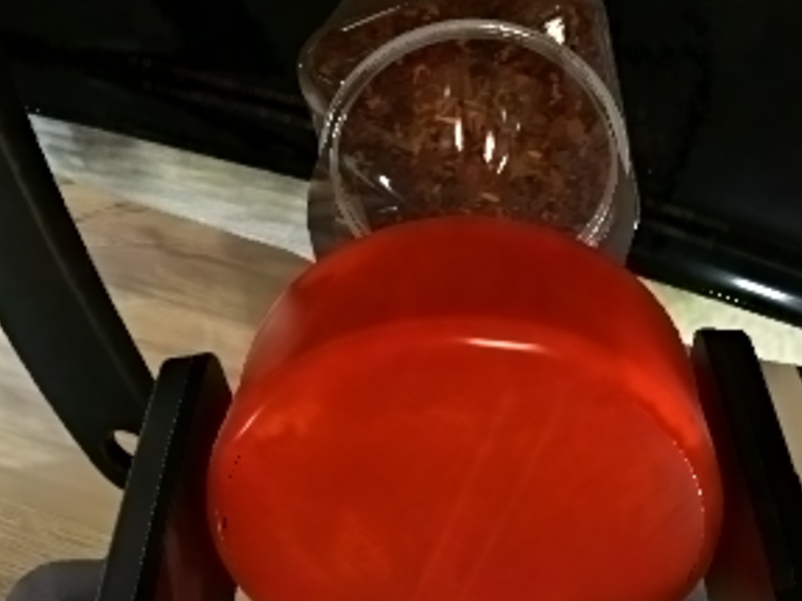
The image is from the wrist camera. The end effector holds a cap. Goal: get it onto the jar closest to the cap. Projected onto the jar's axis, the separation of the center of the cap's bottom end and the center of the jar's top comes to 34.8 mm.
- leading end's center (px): [466, 421]
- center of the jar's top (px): [469, 227]
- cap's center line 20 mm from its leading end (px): [460, 540]
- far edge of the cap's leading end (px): [457, 570]
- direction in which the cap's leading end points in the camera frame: [0.02, -0.57, 0.82]
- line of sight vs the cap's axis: 39°
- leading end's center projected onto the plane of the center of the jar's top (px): [474, 274]
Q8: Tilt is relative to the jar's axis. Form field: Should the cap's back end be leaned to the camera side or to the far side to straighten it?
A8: The back end should be leaned 2° to the far side.
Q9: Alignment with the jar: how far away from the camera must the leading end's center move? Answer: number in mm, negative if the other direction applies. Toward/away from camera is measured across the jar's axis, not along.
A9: -8
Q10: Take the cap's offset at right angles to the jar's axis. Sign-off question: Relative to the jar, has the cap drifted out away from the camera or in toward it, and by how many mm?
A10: Out away from the camera, 8 mm
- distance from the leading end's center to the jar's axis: 8 mm
